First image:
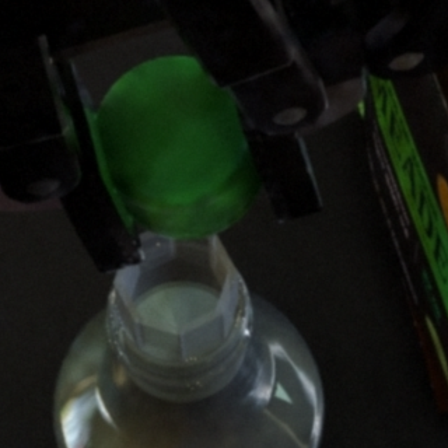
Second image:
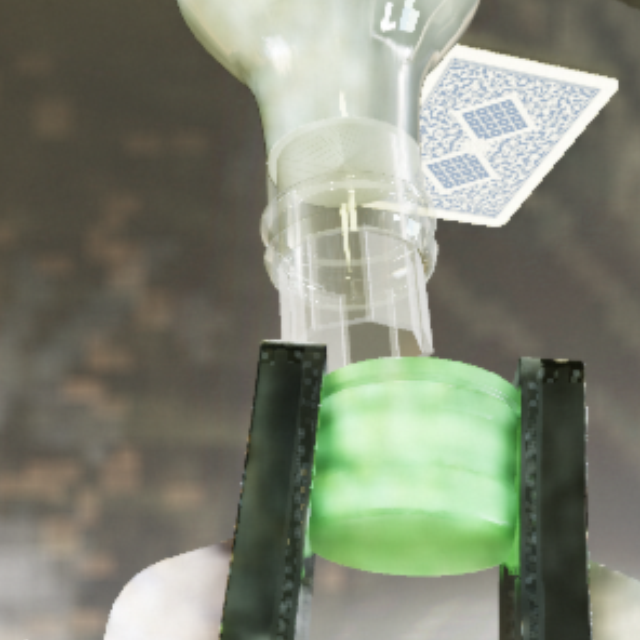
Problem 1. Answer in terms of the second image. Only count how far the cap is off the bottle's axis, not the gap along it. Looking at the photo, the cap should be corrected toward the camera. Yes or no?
No

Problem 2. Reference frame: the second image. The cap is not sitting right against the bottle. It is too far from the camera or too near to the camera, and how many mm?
Too near to the camera, by 12.3 mm.

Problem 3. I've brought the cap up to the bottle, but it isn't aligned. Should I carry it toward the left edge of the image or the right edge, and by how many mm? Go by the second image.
The left edge, 6.7 mm

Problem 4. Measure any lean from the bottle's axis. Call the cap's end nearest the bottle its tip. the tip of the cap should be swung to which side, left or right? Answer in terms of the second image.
left

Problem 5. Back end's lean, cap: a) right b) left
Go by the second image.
b

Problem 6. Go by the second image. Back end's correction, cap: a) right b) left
a
